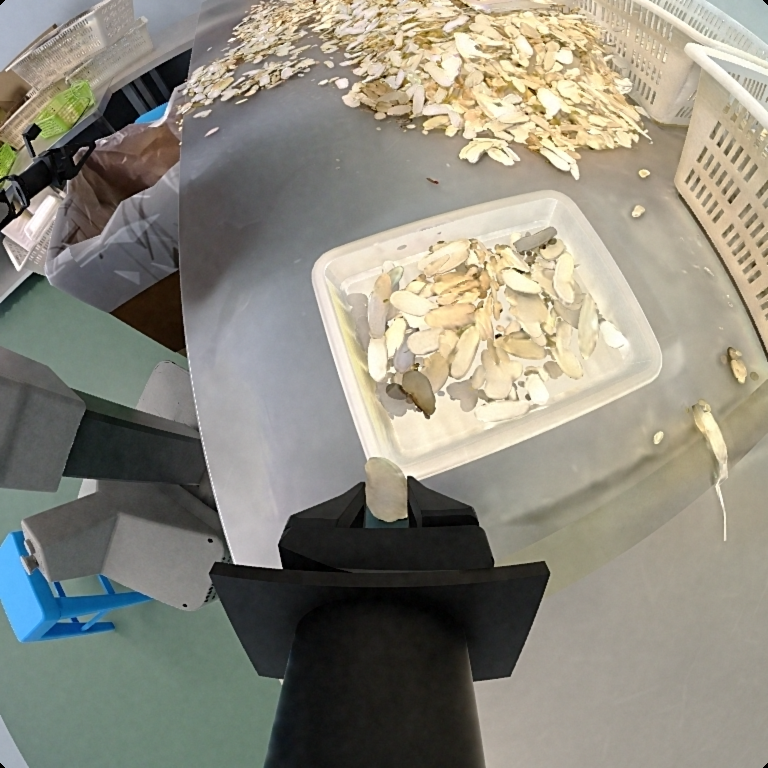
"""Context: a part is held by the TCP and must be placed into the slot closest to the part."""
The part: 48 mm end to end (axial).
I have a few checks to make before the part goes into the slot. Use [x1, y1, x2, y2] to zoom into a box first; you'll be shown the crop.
[320, 420, 450, 550]
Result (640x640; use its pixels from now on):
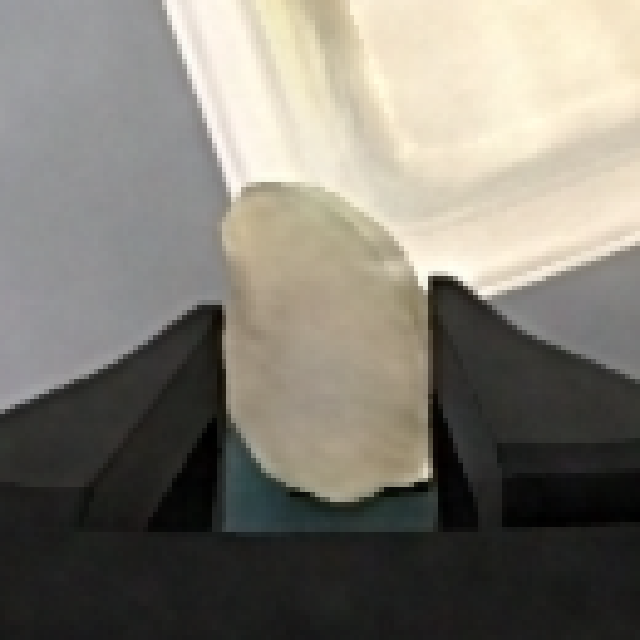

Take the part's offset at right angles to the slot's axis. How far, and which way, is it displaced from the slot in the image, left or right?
5 mm left

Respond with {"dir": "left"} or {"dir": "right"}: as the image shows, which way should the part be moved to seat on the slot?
{"dir": "right"}
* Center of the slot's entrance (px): [400, 484]
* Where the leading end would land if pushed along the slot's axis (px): [357, 503]
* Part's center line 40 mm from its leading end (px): [302, 239]
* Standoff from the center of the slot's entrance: 1 mm

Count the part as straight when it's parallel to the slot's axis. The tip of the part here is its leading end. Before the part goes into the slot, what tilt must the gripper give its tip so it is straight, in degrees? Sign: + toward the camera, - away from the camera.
+12°

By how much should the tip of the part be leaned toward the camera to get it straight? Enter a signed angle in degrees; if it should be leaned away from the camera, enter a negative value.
12°
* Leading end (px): [356, 497]
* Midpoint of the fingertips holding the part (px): [326, 339]
